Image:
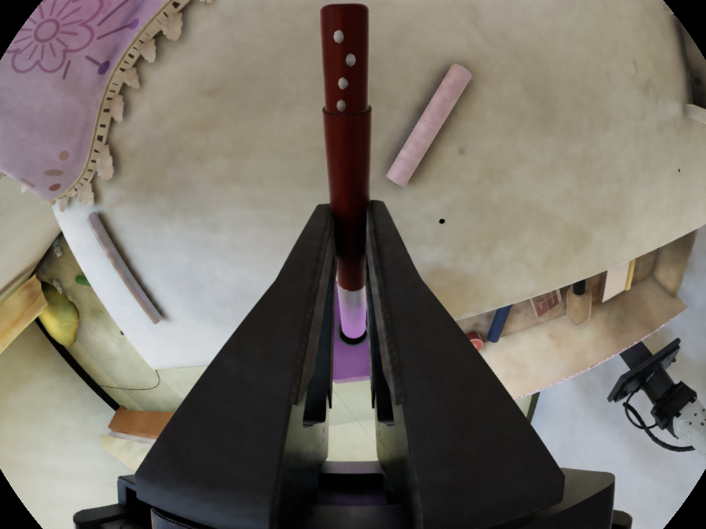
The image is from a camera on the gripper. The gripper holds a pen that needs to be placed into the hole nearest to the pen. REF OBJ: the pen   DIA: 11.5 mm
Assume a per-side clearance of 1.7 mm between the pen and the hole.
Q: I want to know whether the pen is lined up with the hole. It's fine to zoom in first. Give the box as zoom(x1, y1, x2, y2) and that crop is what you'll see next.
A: zoom(310, 290, 410, 390)
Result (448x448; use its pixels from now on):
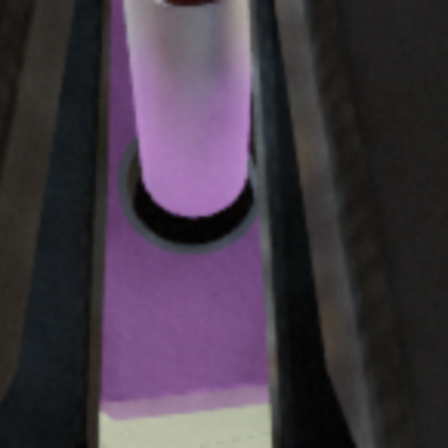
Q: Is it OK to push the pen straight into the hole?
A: No. Tilt the pen's back end 12° toward the bottom of the picture, pivoting on its leading end. Then push it straight in.
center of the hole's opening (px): [192, 181]
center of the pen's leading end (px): [194, 172]
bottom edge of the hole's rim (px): [192, 245]
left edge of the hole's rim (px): [127, 182]
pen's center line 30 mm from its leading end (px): [189, 23]
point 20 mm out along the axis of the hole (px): [187, 133]
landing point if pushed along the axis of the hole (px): [195, 183]
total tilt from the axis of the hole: 12°
